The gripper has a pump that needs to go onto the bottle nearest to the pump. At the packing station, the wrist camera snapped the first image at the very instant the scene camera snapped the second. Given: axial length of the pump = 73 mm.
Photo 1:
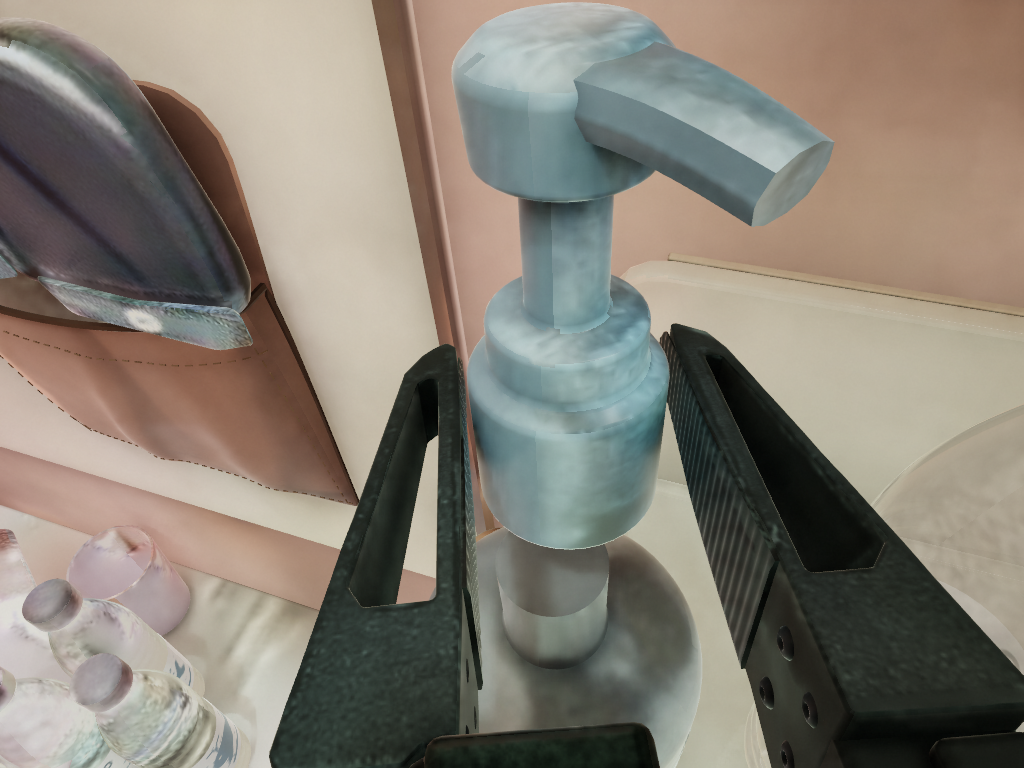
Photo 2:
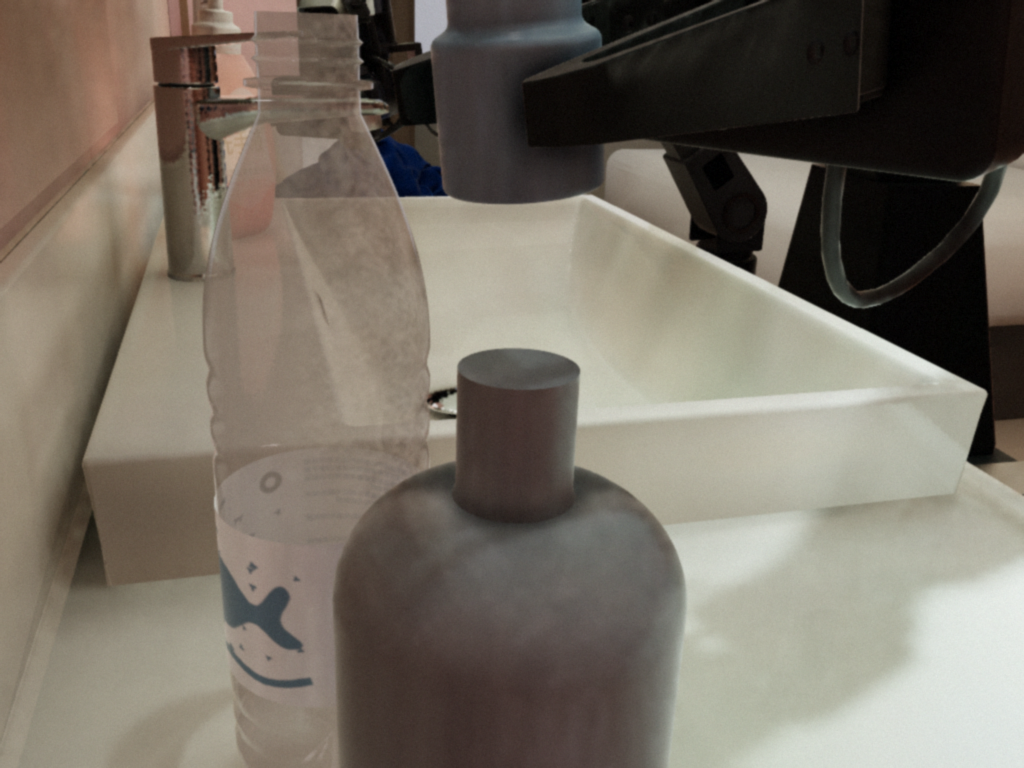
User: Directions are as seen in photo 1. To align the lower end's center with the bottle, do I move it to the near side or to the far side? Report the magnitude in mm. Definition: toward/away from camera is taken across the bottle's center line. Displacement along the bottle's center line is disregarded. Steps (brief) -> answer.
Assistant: Photo 1: lower end at [567, 478], bottle at [552, 562]
Photo 2: lower end at [523, 186], bottle at [518, 367]
Let g be the gap along the axis, d the offset away from photo 1's camera, and s the offset to the right in photo 1
s ≈ 3.4 mm
In photo 1 it looks 13.7 mm out along the axis: 0.46 g + 0.89 d - 0.02 s = 13.7
In photo 2 it looks 33.2 mm out along the axis: 0.94 g - 0.19 d + 0.28 s = 33.2
Solving: g = 33.9 mm, d = -2.0 mm
=> far side, 2.0 mm
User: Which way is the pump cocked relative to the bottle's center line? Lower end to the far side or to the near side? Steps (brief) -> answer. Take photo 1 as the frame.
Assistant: If it were straight, the pump would be seen about 34° from end-on
It's seen about 40° from end-on
Its top leans 40 - 34 = 6° to the far side, so its lower end points to the near side
=> near side
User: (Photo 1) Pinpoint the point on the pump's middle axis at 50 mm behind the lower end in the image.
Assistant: [565, 215]
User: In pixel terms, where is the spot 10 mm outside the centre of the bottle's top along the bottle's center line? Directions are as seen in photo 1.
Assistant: [551, 538]
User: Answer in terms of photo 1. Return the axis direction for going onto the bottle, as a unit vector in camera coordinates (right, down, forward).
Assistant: [0.07, 0.66, 0.75]
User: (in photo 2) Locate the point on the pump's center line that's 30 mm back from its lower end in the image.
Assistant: [514, 11]
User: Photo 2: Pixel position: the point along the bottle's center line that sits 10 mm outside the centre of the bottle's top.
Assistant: [520, 317]
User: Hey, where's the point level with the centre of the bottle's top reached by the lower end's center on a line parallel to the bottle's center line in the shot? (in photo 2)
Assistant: [517, 360]
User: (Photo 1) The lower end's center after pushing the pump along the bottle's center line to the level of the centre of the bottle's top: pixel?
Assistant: [569, 570]
